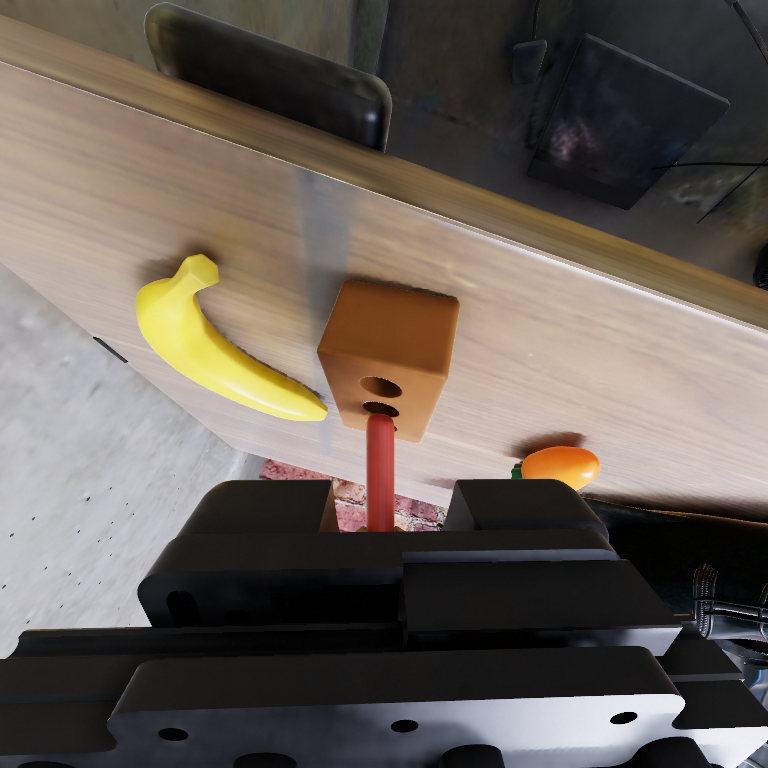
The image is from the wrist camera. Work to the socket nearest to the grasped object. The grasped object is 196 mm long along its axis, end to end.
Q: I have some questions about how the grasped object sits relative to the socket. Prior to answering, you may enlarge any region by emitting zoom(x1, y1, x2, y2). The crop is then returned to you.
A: zoom(270, 350, 470, 550)
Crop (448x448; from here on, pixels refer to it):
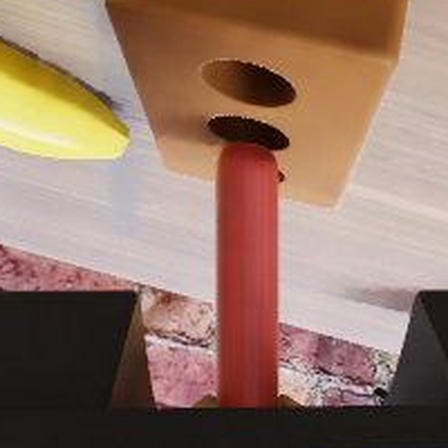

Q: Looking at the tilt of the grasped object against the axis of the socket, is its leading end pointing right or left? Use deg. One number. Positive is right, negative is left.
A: -10

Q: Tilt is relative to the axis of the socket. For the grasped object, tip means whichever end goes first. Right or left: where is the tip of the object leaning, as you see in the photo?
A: left

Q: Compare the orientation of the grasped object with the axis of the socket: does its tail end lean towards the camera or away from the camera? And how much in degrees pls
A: away, 5°

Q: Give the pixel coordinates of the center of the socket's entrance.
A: [248, 133]

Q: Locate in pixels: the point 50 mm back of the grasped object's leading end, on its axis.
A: [229, 368]

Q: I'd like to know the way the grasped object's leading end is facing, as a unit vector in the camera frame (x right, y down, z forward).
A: [0.07, -0.94, 0.35]

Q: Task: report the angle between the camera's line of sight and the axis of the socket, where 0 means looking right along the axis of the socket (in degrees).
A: 69°

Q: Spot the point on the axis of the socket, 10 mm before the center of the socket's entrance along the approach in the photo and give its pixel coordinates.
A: [238, 172]

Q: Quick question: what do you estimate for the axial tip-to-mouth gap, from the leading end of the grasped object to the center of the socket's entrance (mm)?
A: 1.9 mm

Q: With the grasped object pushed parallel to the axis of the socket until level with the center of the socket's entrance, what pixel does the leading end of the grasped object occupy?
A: [248, 137]
